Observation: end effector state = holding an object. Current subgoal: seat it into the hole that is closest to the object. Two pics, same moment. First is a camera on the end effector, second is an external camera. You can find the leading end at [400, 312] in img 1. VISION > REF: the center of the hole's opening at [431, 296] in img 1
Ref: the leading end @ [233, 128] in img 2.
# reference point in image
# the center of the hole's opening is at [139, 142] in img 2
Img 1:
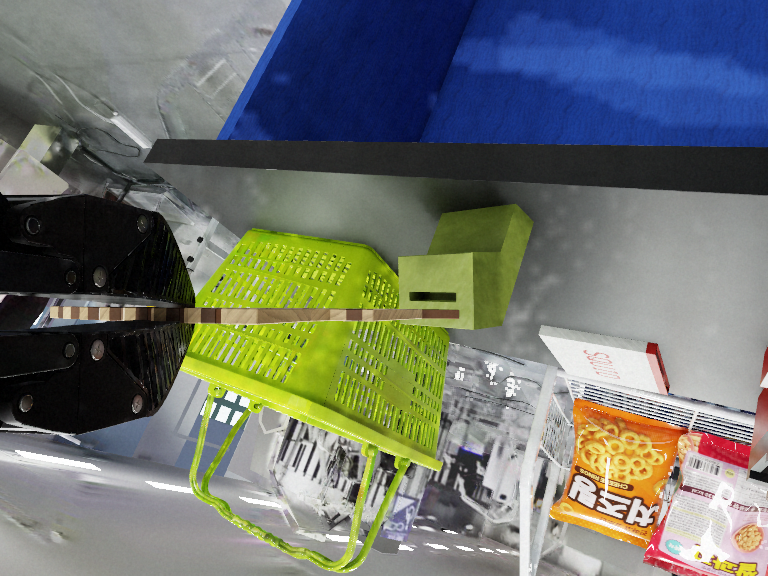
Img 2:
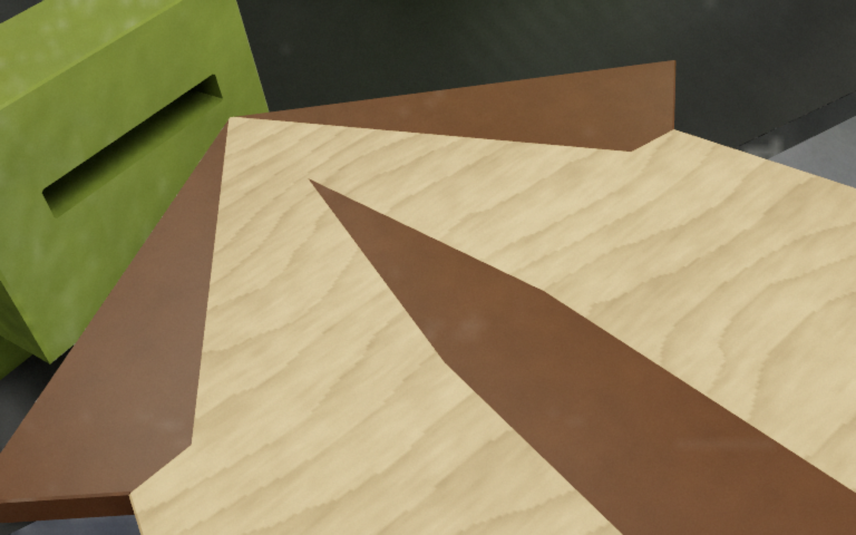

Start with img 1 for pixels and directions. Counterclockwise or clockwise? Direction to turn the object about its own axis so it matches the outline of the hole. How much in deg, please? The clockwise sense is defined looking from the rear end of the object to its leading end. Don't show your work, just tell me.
Clockwise, 1 degree

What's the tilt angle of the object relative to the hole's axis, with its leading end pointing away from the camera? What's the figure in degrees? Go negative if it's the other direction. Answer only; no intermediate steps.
16

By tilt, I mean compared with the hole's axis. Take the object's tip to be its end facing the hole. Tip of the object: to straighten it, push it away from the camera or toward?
Toward

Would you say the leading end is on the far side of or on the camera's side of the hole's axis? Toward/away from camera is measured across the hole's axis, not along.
Far side

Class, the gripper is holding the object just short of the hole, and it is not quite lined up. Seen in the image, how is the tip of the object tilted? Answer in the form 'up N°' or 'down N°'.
down 3°

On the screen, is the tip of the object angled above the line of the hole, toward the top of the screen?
No

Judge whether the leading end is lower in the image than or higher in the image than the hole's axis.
Lower

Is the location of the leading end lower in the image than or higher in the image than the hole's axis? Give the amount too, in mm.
Lower, 9.0 mm
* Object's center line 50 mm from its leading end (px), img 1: [357, 312]
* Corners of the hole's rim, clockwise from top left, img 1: [409, 291], [456, 292], [456, 302], [409, 300]
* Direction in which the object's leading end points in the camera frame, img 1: [0.55, 0.04, 0.84]
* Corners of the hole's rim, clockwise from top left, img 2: [40, 191], [214, 72], [223, 100], [55, 219]
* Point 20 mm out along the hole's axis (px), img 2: [207, 165]
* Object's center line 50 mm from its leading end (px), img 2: [405, 265]
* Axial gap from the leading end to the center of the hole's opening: 28.5 mm
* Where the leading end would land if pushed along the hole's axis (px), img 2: [131, 97]
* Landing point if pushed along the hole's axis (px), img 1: [429, 309]

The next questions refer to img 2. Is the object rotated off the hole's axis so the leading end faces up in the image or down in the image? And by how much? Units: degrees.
Up, 14 degrees
